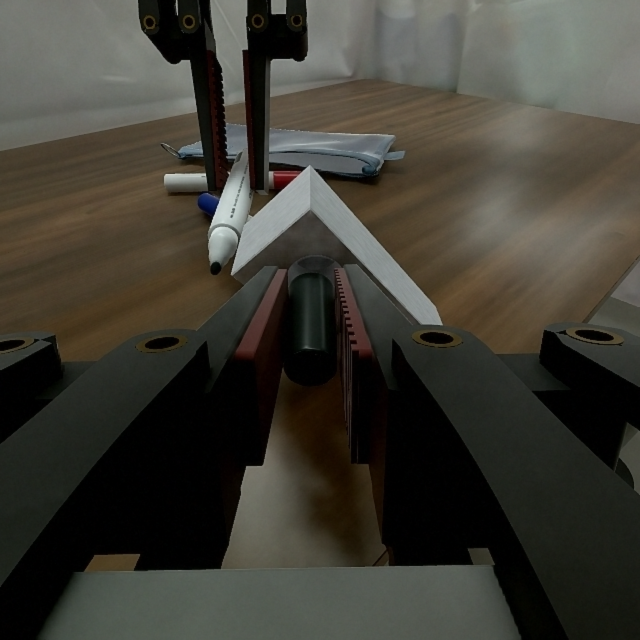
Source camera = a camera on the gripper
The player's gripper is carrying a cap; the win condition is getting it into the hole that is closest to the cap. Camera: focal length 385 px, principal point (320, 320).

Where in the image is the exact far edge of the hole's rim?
(315, 303)
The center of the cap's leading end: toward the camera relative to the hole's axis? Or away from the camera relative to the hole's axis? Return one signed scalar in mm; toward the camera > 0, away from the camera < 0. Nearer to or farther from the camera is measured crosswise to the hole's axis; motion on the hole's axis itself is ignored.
-2.3
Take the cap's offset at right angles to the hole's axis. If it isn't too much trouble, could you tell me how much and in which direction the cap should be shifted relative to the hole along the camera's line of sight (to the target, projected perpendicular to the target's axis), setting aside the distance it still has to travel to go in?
2.3 mm toward the camera
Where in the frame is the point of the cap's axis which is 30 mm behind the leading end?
(310, 350)
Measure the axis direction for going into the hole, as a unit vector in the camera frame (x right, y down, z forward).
[-0.02, -0.66, 0.75]
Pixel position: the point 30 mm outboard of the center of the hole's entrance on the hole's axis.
(317, 338)
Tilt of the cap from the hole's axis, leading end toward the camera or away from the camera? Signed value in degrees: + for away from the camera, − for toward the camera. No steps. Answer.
2
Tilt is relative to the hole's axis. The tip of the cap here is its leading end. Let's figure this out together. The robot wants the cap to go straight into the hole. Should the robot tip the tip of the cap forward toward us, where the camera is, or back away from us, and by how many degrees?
Forward toward us, 2 degrees.
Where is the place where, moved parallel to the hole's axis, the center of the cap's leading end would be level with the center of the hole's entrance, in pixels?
(311, 285)
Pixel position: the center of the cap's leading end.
(311, 292)
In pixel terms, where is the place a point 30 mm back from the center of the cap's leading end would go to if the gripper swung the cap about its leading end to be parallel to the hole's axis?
(312, 353)
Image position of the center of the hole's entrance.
(315, 280)
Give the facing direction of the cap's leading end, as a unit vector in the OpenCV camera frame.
[-0.01, -0.63, 0.78]
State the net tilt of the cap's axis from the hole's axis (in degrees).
2°
